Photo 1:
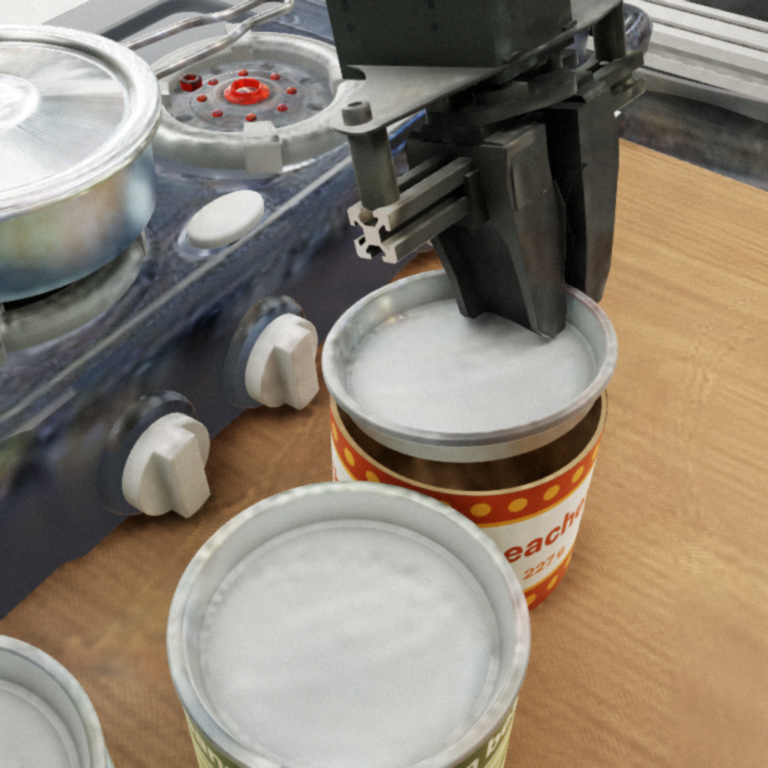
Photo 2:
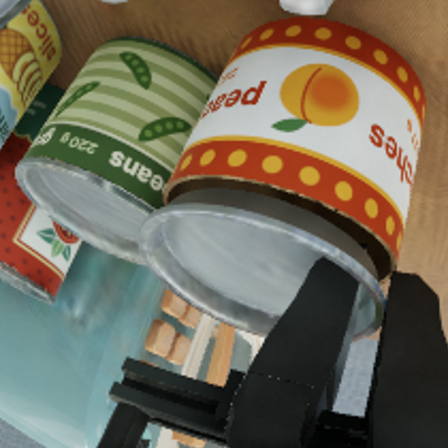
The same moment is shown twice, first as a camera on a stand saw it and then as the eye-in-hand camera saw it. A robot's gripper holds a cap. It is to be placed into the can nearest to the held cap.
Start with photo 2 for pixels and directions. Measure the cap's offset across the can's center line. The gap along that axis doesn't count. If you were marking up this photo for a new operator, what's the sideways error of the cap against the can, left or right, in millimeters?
Left, 1 mm

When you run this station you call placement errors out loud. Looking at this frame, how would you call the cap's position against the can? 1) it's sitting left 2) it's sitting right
1

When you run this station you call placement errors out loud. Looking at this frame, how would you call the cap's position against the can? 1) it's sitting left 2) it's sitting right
1

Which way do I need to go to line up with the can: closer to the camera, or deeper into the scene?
Closer to the camera.

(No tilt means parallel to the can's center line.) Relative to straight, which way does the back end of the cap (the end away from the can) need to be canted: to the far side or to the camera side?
Far side

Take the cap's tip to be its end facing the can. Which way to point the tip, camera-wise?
Toward the camera.

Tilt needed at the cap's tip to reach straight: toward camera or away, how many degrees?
Toward, 9°
